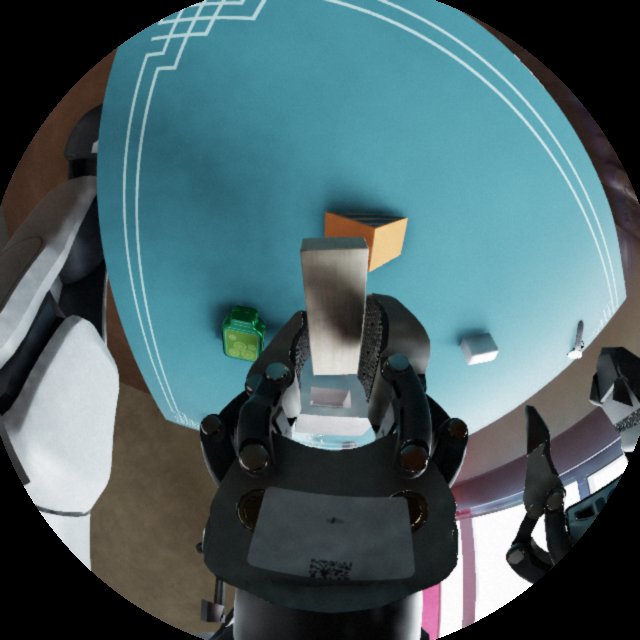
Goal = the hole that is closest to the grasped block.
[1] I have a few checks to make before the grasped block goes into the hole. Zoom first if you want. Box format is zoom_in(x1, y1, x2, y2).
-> zoom_in(230, 220, 470, 460)
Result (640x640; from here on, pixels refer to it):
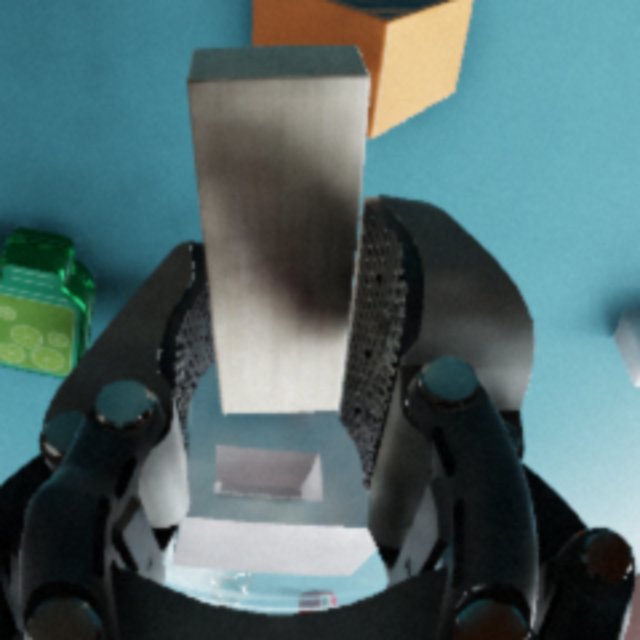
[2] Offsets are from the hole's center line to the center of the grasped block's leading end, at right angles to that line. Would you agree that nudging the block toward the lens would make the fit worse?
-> No
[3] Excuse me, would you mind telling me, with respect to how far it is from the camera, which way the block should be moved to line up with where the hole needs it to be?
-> Nearer the camera
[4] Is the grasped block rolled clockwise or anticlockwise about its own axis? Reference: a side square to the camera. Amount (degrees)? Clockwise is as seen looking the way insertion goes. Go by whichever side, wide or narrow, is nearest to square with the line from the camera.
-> Anticlockwise, 2°
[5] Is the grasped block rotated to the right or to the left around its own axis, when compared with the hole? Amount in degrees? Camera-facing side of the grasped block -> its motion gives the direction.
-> Right, 1°
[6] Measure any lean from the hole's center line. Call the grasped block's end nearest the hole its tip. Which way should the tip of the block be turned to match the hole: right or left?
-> Left
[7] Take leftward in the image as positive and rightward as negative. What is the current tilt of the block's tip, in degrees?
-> -12°
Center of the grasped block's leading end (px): [279, 390]
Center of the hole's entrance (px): [269, 473]
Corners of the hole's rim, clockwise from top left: [216, 444], [319, 453], [322, 500], [214, 492]
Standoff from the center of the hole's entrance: 25.9 mm
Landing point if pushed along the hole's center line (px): [261, 439]
